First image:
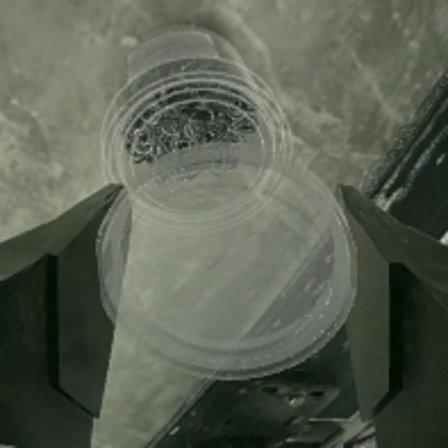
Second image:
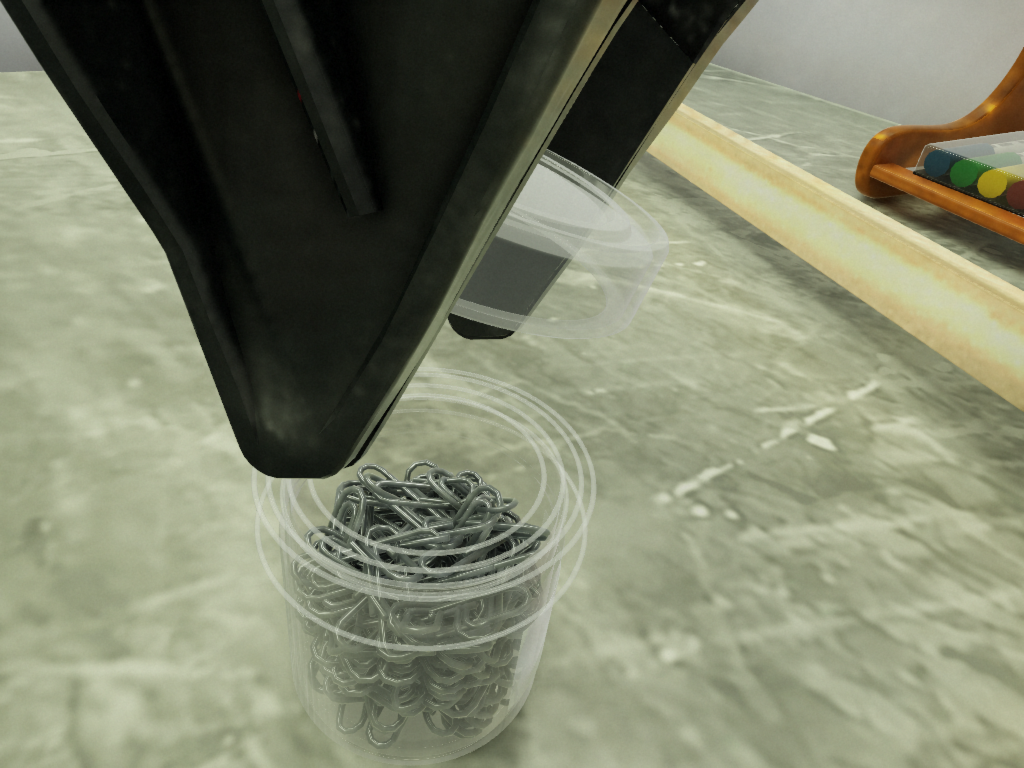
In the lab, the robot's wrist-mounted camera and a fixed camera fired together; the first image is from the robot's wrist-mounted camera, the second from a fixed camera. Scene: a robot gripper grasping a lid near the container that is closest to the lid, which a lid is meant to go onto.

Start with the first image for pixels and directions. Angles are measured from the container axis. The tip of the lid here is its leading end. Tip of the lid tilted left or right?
Right
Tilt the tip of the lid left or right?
Left
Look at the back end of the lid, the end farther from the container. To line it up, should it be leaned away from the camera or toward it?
Away
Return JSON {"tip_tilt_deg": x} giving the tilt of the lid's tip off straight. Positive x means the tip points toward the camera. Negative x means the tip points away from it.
{"tip_tilt_deg": -15}
